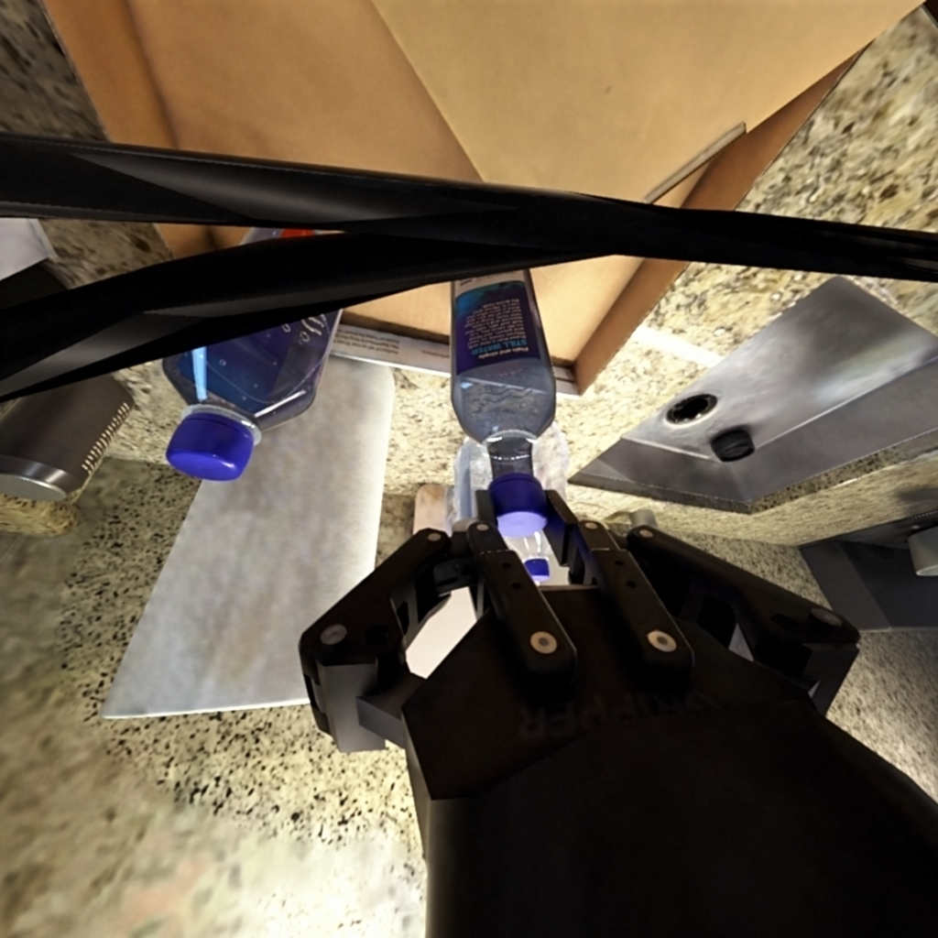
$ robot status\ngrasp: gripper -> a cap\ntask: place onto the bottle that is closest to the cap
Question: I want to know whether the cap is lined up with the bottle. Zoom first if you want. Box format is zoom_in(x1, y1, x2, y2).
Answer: zoom_in(470, 450, 570, 550)
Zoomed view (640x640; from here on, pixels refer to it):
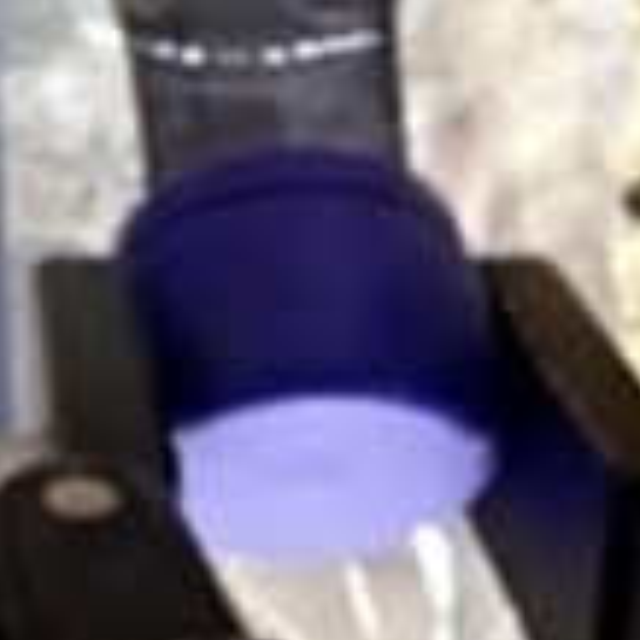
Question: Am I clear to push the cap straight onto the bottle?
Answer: No. Tilt the cap's back end 8° away from the camera, pivoting on its leading end. Then guide it straight on.
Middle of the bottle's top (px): (275, 175)
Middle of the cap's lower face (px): (282, 248)
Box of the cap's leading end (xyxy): [105, 140, 461, 343]
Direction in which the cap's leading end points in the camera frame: [-0.01, -0.78, 0.62]
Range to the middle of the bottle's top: 17.7 cm
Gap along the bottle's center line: 6.9 mm
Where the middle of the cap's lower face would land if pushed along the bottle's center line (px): (273, 175)
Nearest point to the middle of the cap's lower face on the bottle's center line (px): (284, 249)
